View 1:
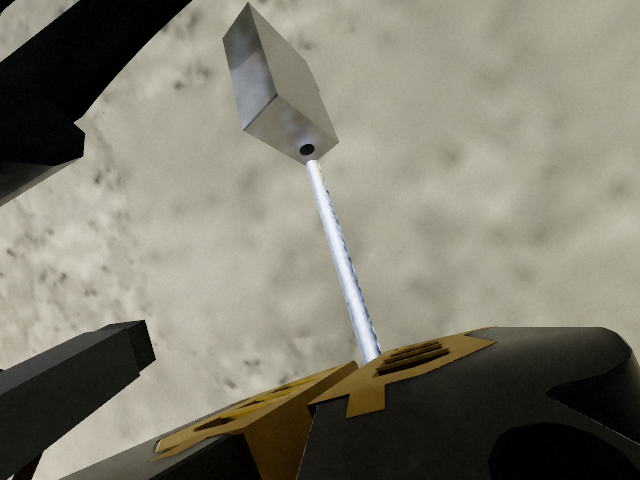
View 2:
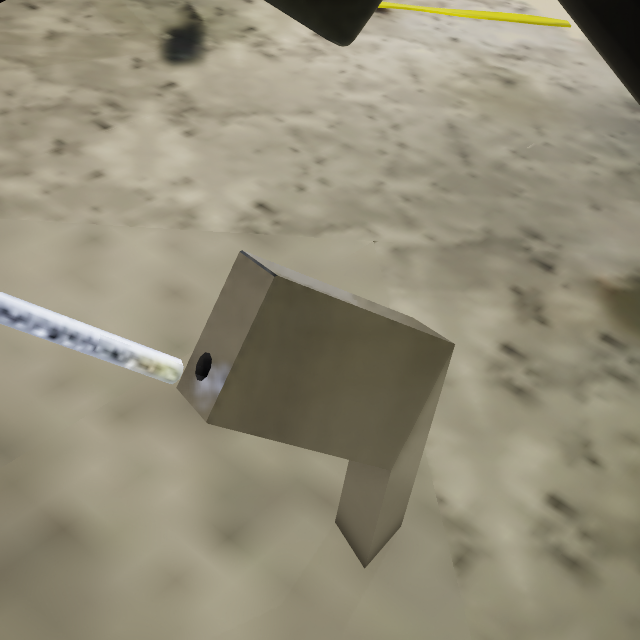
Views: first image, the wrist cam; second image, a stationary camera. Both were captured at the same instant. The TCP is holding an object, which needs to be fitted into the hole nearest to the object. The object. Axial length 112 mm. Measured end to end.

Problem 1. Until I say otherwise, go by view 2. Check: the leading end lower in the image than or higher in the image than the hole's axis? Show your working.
Leading end at (176, 372), hole at (203, 366)
Gap along the axis ≈ 4.8 mm
Pushed straight in, it lands at (194, 377)
Its miss has a component of 12.8 px down in the image
Scale that way ≈ 4.25 px/mm
Offset = 12.8 / 4.25 = 3.0 mm
Answer: Lower
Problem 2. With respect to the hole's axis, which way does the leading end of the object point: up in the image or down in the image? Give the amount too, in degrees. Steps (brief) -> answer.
Leading end at (176, 372)
30 mm back along its center line: (62, 330)
If it were straight, that would be at (58, 338)
The difference has a component of 8.5 px up in the image
At about 4.67 px/mm, that's 8.5 / 4.67 = 1.8 mm
Its back end leans asin(1.8 / 30) = 3° that way, so its leading end points down in the image
Answer: Down, 3°
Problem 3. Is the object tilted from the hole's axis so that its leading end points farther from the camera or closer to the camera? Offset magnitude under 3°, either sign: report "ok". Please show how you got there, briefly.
If it were straight, the object would be seen about 62° from end-on
It's seen about 60° from end-on
Its back end leans 62 - 60 = 2° closer to the camera, so its leading end points farther from the camera
Answer: ok
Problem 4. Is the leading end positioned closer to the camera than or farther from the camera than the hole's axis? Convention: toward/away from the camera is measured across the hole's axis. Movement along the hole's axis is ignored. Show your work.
View 2: leading end at (176, 372), hole at (203, 366)
View 1: leading end at (312, 164), hole at (307, 149)
Let g be the gap along the axis, d the offset away from view 2's camera, and s the offset downward in view 2
s ≈ 3.0 mm
In view 2 it looks 5.6 mm out along the axis: 0.87 g + 0.5 d = 5.6
In view 1 it looks 0.1 mm across the axis (right is positive): -0.71 d + 0.7 s = 0.1
Solving: g = 4.8 mm, d = 2.8 mm
Answer: Farther
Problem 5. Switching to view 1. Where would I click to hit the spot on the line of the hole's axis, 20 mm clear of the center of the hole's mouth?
(319, 186)
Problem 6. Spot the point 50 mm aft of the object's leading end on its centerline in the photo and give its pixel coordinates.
(344, 266)
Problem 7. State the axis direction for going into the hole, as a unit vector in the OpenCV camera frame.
[-0.27, -0.88, 0.40]
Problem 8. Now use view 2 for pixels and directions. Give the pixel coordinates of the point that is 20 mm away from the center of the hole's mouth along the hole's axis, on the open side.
(128, 344)
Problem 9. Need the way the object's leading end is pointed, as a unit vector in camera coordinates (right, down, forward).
[0.73, 0.33, 0.60]
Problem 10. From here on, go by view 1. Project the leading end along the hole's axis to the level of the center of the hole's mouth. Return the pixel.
(309, 155)
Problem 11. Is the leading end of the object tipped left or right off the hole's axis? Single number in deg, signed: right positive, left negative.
1
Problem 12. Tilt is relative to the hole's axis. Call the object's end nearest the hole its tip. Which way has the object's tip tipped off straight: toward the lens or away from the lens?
Away from the lens, by 4°.
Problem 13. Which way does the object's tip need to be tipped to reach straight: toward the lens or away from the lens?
Toward the lens, by 4°.
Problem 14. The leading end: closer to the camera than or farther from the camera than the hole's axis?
Farther
